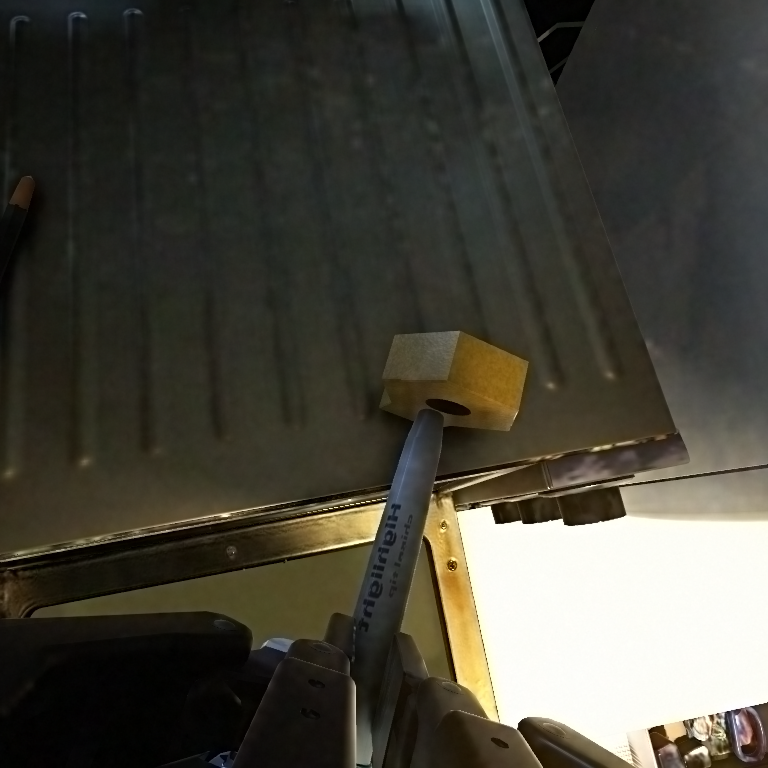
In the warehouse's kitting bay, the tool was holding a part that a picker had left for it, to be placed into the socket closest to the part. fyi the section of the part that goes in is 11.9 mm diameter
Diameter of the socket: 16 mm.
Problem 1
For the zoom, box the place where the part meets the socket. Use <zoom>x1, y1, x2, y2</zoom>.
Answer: <zoom>360, 380, 510, 530</zoom>
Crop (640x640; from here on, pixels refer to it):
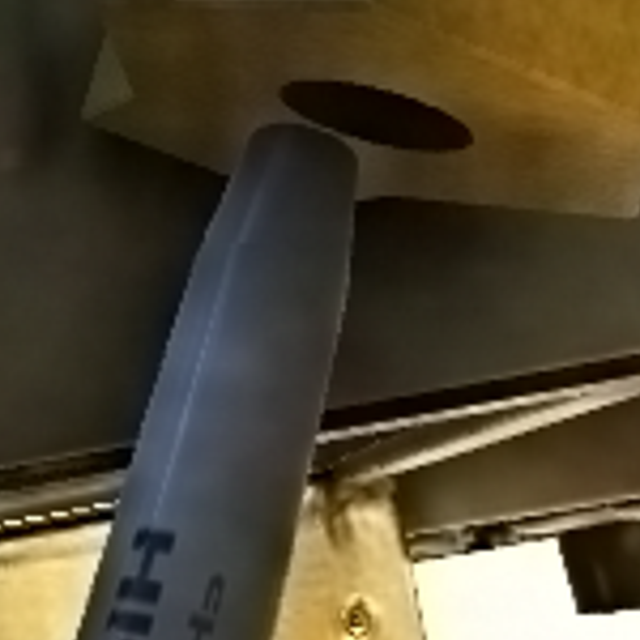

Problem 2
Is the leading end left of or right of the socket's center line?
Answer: Left

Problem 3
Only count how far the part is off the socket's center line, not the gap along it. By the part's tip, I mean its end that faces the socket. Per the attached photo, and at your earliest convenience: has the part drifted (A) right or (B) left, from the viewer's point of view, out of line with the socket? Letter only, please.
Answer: B

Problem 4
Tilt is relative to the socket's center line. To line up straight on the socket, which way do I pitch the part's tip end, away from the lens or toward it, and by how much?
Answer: Toward the lens, 12°

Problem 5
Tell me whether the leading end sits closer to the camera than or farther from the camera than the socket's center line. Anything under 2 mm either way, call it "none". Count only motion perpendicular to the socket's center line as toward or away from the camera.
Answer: Farther

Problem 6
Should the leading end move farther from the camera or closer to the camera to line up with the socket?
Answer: Closer

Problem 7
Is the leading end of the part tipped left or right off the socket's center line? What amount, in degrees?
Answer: 0°
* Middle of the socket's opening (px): (375, 116)
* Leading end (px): (304, 149)
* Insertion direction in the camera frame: [0.28, -0.92, 0.28]
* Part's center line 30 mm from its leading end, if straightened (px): (210, 507)
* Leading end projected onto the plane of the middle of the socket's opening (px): (313, 113)
